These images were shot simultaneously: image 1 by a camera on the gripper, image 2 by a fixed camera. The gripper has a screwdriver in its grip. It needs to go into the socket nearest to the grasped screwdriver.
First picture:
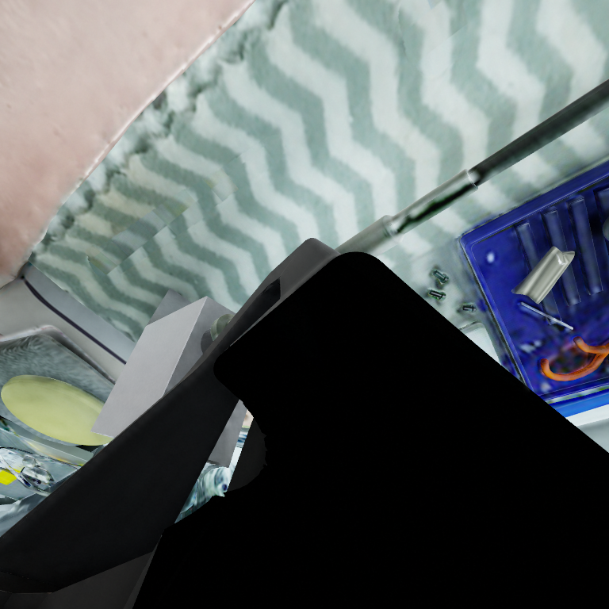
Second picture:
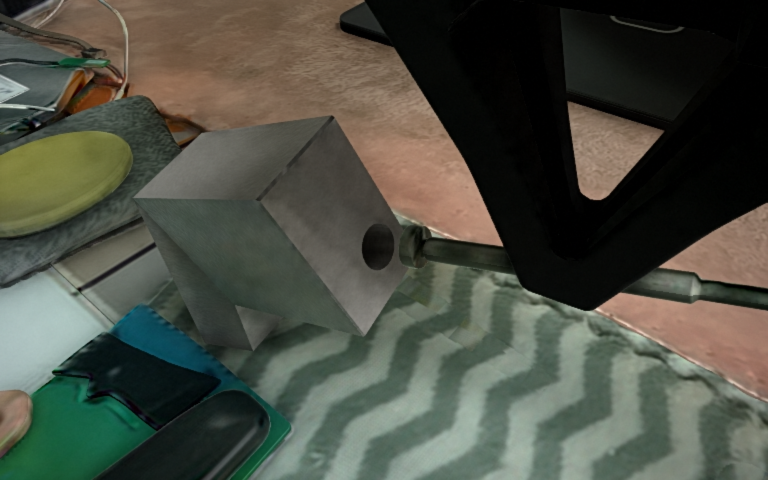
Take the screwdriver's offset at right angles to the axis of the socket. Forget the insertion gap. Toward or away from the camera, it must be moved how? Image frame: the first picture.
Away from the camera
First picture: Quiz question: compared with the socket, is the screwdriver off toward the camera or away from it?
Toward it
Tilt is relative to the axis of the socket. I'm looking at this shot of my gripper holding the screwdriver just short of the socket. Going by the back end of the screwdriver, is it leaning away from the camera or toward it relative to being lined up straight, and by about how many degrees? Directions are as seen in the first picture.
Away from the camera, 3°
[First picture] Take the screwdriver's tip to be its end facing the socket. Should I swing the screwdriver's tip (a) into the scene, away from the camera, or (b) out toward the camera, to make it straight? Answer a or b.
a
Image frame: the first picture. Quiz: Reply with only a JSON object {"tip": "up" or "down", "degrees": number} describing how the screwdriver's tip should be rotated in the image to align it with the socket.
{"tip": "up", "degrees": 9}
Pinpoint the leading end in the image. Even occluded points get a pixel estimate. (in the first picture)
(224, 334)
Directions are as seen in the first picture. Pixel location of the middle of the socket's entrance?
(218, 344)
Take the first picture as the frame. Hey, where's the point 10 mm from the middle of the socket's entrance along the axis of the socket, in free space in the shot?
(235, 340)
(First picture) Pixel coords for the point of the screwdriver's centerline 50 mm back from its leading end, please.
(353, 253)
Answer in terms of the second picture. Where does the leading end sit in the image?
(407, 245)
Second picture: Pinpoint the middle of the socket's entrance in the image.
(378, 246)
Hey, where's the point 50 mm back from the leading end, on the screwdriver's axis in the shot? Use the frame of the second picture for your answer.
(636, 279)
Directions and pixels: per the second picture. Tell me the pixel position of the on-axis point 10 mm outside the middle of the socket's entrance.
(410, 249)
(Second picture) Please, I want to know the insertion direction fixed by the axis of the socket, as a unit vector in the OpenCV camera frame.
[-0.74, -0.06, 0.67]
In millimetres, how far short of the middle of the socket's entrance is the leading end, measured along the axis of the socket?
6.9 mm
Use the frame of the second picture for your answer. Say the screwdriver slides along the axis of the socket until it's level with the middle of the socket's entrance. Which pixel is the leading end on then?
(385, 243)
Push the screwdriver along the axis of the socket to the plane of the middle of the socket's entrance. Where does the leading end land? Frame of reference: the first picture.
(213, 338)
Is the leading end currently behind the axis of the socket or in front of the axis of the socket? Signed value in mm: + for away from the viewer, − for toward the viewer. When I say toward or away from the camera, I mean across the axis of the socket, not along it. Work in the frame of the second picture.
2.4
